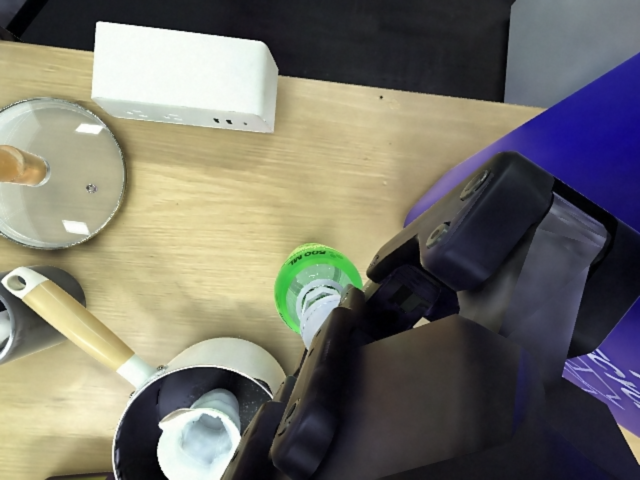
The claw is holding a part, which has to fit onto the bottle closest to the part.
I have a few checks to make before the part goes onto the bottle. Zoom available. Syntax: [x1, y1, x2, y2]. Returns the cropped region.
[260, 270, 370, 380]
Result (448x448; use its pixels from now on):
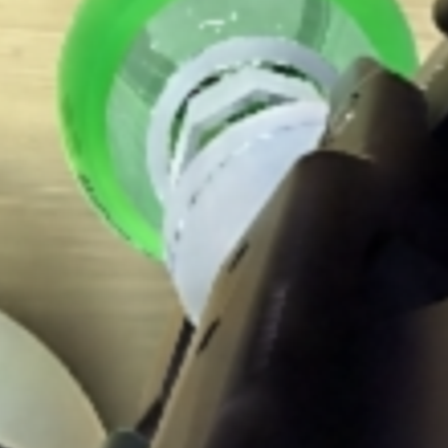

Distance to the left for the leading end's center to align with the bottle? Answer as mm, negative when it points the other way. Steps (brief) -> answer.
Leading end at (277, 210), bottle at (268, 185)
Gap along the axis ≈ 8.6 mm
Pushed straight on, it lands at (271, 189)
Its miss has a component of 1.1 px to the right
Scale that way ≈ 7.91 px/mm
Offset = 1.1 / 7.91 = 0.1 mm
Answer: 0.1

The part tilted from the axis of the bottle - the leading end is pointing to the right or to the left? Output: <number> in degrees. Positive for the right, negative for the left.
-12

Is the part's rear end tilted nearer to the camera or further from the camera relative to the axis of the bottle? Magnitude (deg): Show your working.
Leading end at (277, 210)
10 mm back along its center line: (313, 263)
If it were straight, that would be at (286, 237)
The difference has a component of 36.6 px further from the camera
At about 8.93 px/mm, that's 36.6 / 8.93 = 4.1 mm
Its rear end leans asin(4.1 / 10) = 24° that way, so its leading end points nearer to the camera
Answer: further, 24°
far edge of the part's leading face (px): (294, 302)
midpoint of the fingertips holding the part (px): (334, 222)
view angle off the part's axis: 44°
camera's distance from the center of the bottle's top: 14.9 cm
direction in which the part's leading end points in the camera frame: [-0.37, -0.34, 0.86]
